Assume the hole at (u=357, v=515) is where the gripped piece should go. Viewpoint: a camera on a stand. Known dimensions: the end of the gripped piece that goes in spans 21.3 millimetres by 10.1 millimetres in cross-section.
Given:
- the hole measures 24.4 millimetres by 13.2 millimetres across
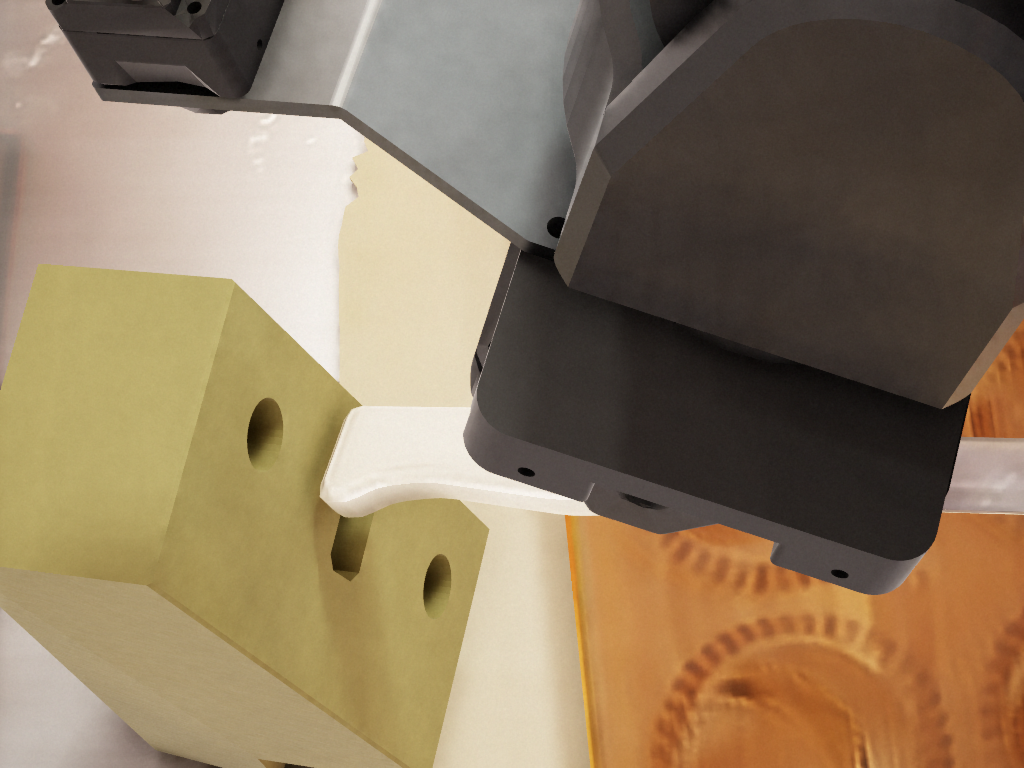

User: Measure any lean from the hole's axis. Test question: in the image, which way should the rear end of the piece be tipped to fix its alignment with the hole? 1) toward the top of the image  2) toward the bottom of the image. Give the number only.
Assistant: 2
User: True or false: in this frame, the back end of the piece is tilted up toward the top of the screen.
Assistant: True
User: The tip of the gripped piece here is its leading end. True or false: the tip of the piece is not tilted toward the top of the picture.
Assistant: True
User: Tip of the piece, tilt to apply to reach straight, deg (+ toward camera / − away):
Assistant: 6°
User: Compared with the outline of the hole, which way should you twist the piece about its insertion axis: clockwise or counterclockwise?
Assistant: Twist it counterclockwise.
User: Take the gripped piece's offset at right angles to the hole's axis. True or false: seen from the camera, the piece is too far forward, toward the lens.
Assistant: True
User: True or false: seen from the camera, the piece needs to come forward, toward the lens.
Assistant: False
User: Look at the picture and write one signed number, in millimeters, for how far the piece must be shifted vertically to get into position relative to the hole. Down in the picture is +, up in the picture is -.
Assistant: +9.8 mm
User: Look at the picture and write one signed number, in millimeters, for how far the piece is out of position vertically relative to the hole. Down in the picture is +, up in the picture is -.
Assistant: -9.8 mm
